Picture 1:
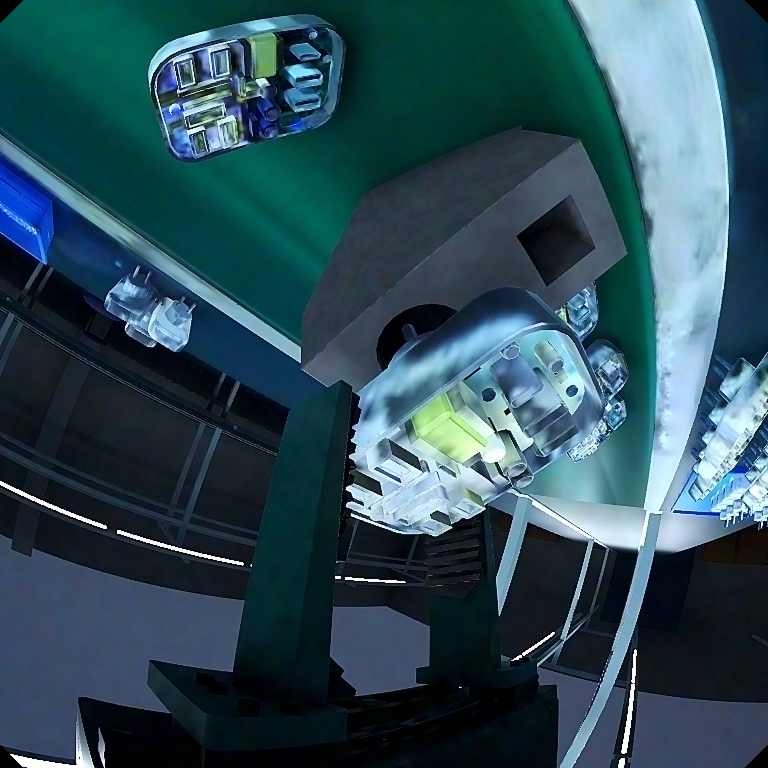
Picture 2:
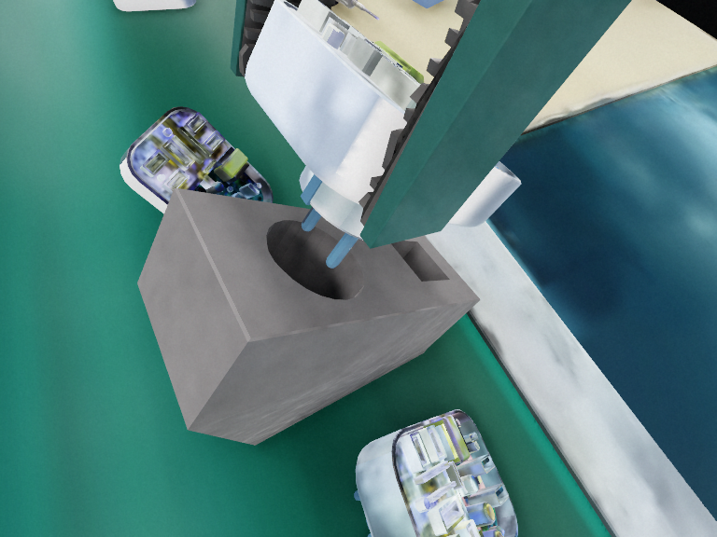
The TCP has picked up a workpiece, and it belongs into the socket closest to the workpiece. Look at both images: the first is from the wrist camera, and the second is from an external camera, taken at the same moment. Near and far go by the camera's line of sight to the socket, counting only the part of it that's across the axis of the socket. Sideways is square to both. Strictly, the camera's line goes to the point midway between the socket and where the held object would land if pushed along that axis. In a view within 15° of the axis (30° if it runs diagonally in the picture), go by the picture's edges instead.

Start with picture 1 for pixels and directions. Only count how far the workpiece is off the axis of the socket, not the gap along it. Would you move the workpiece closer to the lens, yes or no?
No

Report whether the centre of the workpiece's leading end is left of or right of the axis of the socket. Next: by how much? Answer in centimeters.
Left, 0.02 cm

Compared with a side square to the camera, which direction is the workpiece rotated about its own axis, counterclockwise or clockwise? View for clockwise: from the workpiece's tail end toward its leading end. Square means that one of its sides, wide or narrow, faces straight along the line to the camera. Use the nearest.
Counterclockwise
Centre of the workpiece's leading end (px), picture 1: [421, 341]
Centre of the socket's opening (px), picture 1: [425, 347]
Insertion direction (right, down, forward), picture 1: [-0.16, -0.64, 0.75]
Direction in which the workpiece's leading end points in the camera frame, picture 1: [-0.17, -0.64, 0.75]
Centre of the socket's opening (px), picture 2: [318, 257]
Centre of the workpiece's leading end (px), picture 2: [316, 247]
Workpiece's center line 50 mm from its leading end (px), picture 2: [399, 129]
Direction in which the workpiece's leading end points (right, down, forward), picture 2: [-0.56, 0.68, 0.47]
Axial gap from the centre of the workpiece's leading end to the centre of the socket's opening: 0.11 cm
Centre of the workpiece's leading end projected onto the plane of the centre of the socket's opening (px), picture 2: [315, 249]
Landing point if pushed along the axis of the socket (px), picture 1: [421, 339]
